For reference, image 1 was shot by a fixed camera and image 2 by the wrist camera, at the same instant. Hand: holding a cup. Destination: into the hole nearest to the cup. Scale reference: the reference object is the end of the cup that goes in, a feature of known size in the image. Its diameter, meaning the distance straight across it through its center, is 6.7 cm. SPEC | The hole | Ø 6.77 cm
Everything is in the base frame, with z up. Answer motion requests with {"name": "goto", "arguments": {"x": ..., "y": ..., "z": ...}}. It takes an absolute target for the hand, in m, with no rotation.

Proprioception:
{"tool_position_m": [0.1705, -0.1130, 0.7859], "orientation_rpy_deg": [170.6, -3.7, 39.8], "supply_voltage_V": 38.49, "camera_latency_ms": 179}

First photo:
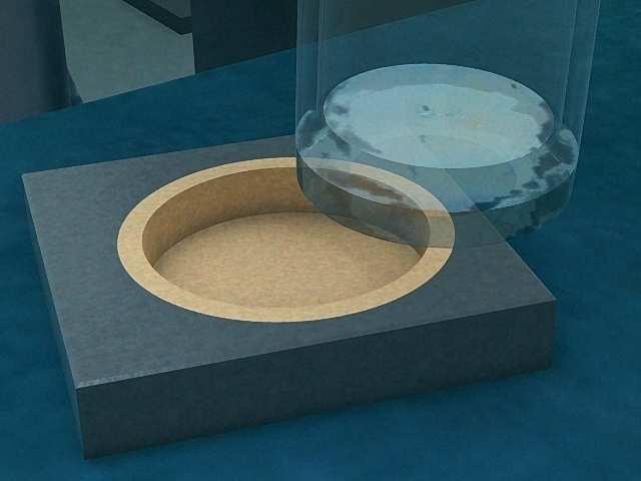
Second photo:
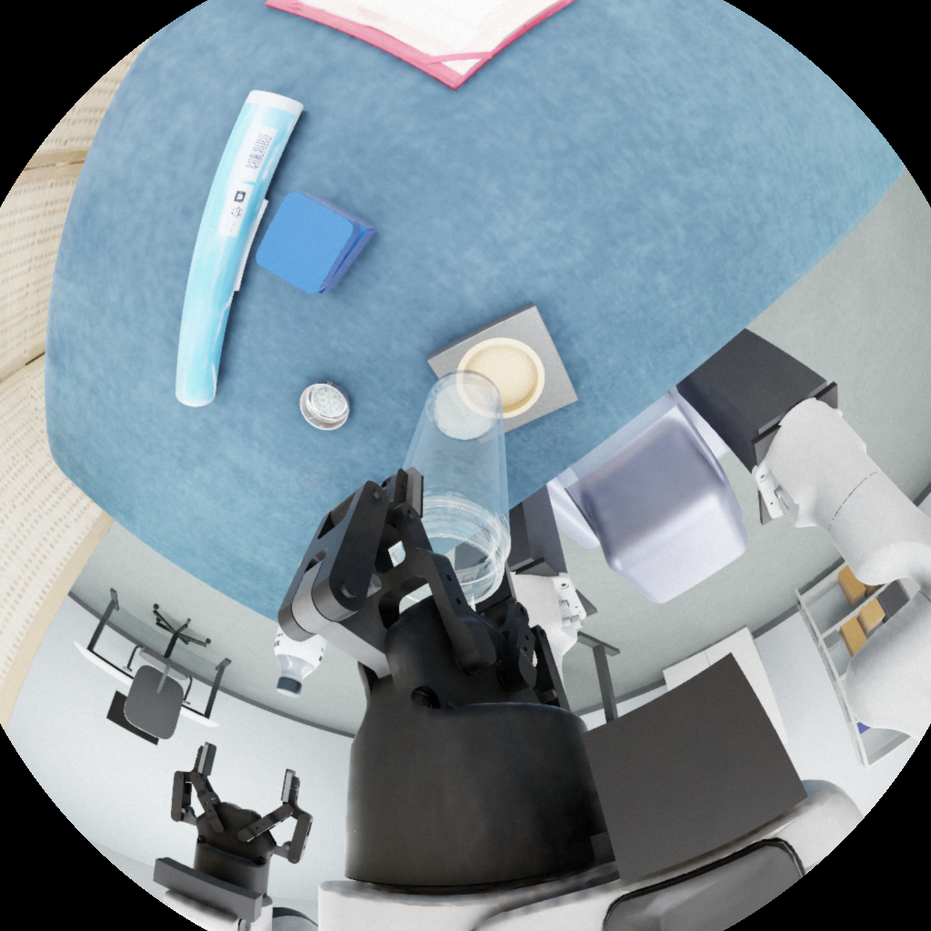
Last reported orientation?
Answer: [170.6, -3.7, 39.8]

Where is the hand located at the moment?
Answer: [0.1705, -0.1130, 0.7859]
